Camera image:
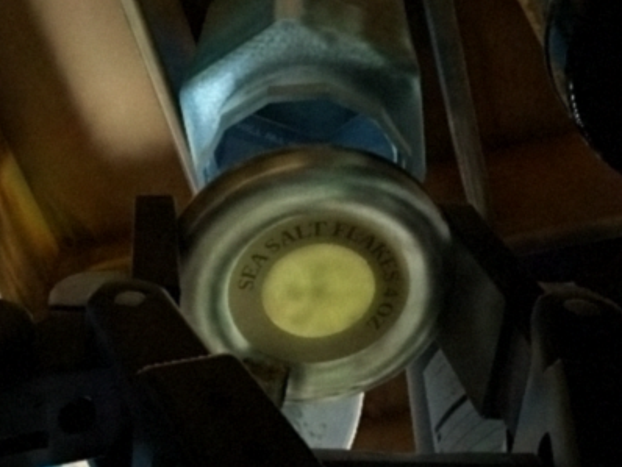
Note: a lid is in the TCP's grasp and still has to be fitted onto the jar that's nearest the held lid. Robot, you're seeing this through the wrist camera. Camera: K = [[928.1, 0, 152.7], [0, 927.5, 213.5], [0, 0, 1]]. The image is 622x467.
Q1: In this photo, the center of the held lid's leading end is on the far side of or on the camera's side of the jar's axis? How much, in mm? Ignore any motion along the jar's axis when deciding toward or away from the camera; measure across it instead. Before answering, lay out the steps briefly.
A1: Leading end at [304, 272], jar at [303, 188]
Gap along the axis ≈ 27.4 mm
Pushed straight on, it lands at [305, 189]
Its miss has a component of 0.7 px away from the camera
Scale that way ≈ 4.28 px/mm
Offset = 0.7 / 4.28 = 0.2 mm
So: Far side, 0.2 mm

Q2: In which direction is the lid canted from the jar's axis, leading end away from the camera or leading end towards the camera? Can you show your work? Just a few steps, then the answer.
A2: If it were straight, the lid would be seen about 37° from end-on
It's seen about 35° from end-on
Its back end leans 37 - 35 = 2° towards the camera, so its leading end points away from the camera
So: Away
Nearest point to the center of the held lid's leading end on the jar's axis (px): [302, 272]
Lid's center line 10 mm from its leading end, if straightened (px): [304, 309]
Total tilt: 10°
